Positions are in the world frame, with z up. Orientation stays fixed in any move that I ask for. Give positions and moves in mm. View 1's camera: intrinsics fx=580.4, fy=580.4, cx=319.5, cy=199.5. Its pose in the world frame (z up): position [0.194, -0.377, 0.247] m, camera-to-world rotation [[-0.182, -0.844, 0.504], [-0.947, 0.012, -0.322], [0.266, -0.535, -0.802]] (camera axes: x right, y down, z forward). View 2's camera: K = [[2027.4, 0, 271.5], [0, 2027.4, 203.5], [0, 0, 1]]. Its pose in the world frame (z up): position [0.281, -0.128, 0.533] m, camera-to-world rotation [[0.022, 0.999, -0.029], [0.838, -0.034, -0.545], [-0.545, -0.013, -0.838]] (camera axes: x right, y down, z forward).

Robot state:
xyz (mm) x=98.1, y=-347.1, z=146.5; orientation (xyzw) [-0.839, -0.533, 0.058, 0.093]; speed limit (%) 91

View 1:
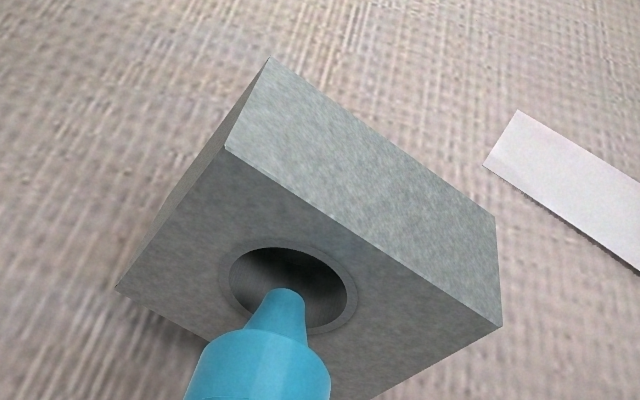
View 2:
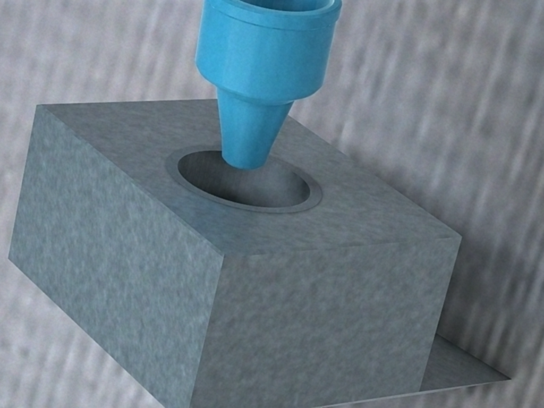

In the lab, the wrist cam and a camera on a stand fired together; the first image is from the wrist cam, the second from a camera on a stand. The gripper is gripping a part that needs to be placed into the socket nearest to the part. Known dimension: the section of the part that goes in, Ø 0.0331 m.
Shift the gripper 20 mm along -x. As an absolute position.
x=78.1, y=-347.1, z=146.5
